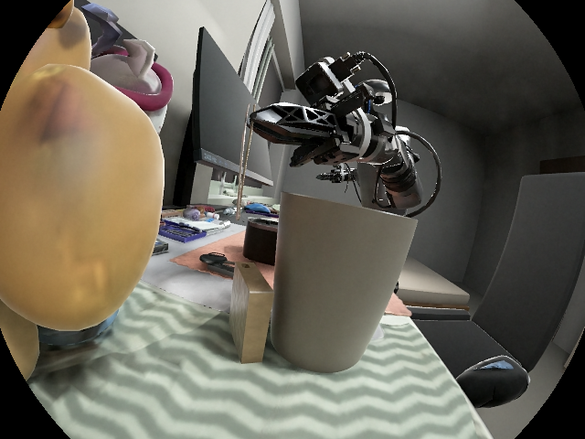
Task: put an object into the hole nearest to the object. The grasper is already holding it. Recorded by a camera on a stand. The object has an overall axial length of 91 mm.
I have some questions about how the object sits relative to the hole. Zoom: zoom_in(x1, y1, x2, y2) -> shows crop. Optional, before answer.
zoom_in(180, 170, 320, 310)
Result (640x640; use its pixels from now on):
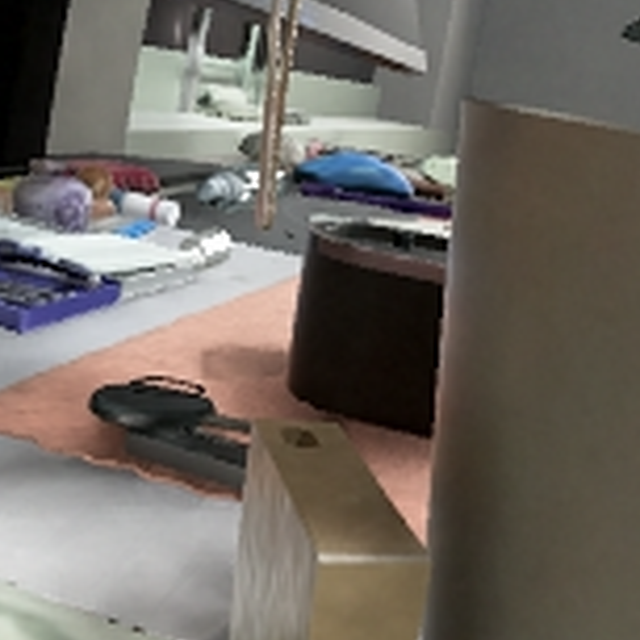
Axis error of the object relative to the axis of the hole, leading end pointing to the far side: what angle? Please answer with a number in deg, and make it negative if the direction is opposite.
-14.5
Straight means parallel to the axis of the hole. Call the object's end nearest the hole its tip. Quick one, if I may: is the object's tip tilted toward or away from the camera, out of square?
Toward
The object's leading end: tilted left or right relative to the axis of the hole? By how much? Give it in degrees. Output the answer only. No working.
right, 5.1°
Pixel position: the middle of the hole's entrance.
(298, 437)
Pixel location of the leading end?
(263, 230)
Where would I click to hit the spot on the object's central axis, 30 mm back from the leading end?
(281, 30)
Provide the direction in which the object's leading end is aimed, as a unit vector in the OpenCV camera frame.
[-0.05, 0.99, -0.11]
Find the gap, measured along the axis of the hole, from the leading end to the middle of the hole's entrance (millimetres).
28.6 mm
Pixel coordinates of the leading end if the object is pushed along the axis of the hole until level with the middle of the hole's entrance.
(237, 415)
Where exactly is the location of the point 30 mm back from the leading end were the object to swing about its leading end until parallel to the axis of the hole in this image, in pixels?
(299, 23)
